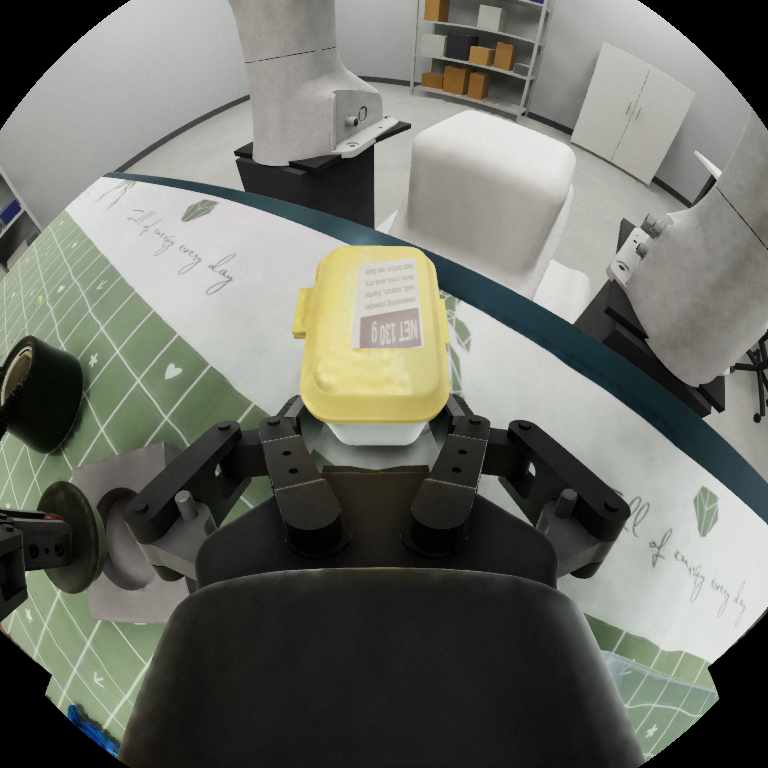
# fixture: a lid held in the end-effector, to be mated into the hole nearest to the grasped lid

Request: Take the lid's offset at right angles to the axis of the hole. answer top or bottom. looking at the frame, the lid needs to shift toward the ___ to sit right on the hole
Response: top
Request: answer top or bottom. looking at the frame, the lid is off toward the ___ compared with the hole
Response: bottom
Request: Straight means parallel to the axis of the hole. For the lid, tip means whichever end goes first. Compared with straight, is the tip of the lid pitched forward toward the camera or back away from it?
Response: The tip is pitched back away from the camera.
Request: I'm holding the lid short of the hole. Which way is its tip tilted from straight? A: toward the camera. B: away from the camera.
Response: B
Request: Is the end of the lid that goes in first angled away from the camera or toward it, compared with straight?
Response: away
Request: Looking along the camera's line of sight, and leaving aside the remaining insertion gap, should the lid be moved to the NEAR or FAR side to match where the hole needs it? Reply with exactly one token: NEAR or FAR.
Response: NEAR
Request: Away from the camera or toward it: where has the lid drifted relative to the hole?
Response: Away from it
